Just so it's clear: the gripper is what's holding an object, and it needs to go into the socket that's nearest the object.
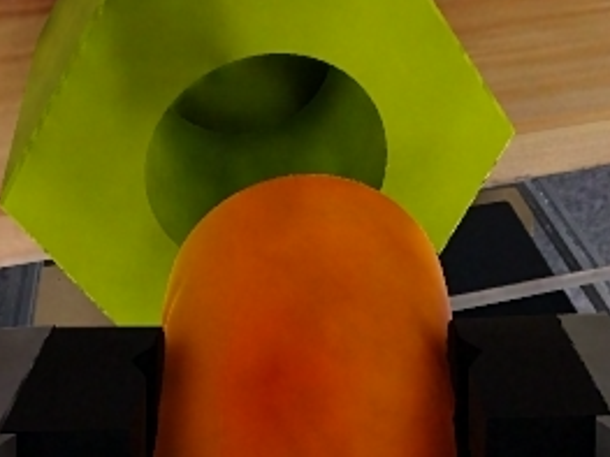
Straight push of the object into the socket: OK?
No. Swing the object's tail end 8° right and 8° to the far side, pivoting on its leading end. Move the object 0.7 mm left and 5.0 mm to the near side. Then push it straight in.
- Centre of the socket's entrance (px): (271, 168)
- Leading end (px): (309, 303)
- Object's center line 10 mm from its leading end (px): (310, 368)
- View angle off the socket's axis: 35°
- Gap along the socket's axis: 18.8 mm
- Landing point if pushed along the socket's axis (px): (284, 198)
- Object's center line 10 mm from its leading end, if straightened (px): (327, 376)
